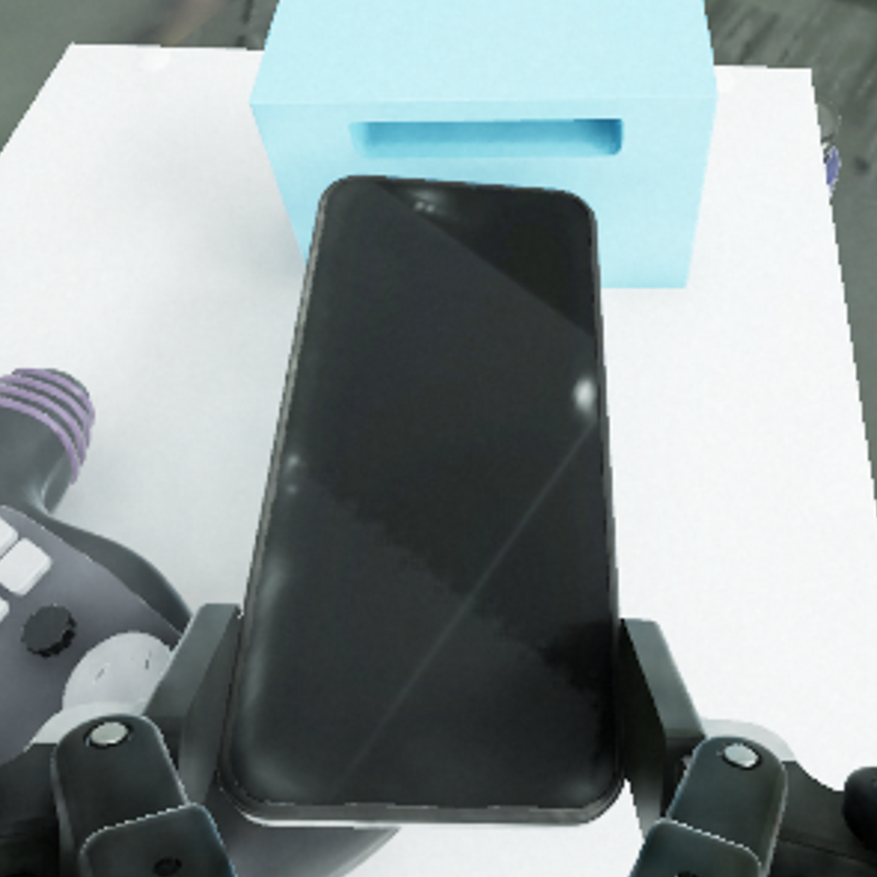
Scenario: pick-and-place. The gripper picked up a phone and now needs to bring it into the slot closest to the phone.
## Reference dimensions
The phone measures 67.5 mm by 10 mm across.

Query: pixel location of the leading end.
(460, 191)
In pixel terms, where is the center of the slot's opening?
(486, 139)
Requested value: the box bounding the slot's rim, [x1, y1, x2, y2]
[347, 118, 624, 159]
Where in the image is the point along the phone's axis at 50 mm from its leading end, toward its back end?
(450, 363)
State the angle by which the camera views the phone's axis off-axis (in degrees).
48°
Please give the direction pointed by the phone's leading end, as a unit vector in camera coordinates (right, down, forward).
[0.00, -0.78, 0.62]
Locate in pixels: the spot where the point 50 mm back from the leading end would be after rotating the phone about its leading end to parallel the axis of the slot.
(446, 361)
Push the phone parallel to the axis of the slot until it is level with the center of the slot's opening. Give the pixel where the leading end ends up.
(464, 144)
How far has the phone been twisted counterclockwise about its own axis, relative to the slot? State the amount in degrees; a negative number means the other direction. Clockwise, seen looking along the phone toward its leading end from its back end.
-8
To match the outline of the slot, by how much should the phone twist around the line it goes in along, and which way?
Anticlockwise, 8°.
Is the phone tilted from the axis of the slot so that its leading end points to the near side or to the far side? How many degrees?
Near side, 1°
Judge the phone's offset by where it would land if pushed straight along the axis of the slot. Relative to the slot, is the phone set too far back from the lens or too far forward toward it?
Too far back from the lens, 2.4 mm.
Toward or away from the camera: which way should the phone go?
Toward the camera
